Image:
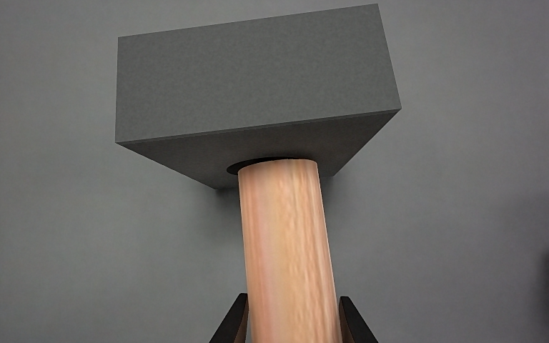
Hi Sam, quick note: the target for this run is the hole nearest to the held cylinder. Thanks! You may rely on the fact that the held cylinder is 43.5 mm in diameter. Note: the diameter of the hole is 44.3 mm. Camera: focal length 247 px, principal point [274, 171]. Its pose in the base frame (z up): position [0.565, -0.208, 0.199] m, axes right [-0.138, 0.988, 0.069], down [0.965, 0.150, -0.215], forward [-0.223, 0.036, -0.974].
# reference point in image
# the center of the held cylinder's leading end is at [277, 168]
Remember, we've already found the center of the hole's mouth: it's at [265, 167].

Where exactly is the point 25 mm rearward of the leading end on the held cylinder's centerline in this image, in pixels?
[282, 214]
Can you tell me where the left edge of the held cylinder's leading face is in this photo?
[238, 173]
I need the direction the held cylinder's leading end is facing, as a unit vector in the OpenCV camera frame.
[-0.11, -0.98, 0.19]
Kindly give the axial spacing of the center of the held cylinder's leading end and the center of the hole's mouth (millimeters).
2
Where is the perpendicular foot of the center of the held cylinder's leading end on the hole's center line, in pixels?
[266, 171]
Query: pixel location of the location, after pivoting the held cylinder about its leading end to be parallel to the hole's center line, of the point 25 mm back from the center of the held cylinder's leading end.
[282, 214]
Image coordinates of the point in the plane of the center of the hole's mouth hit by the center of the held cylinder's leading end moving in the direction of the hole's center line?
[276, 164]
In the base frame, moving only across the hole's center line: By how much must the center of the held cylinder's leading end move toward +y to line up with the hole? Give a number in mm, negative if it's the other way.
-6
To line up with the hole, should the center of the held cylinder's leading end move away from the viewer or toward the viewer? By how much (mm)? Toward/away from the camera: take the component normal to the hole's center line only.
Unclear from this view: probably between 5 mm toward and 6 mm away. I'd look again from closer, or from another side.
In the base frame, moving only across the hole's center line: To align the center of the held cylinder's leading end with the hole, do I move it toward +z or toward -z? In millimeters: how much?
Can't tell exactly from this view: somewhere between 10 mm -z and 0 mm. I'd look again from closer, or from another side.
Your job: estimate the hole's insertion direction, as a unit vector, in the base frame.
[-0.97, -0.24, 0.00]
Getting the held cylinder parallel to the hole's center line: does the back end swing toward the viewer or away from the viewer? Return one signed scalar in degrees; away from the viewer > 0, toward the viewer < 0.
-1
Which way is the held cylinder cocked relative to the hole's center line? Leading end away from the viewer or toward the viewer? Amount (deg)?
1 deg toward
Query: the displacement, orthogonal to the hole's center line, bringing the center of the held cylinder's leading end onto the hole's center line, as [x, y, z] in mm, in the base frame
[1.5, -6.0, -4.8]
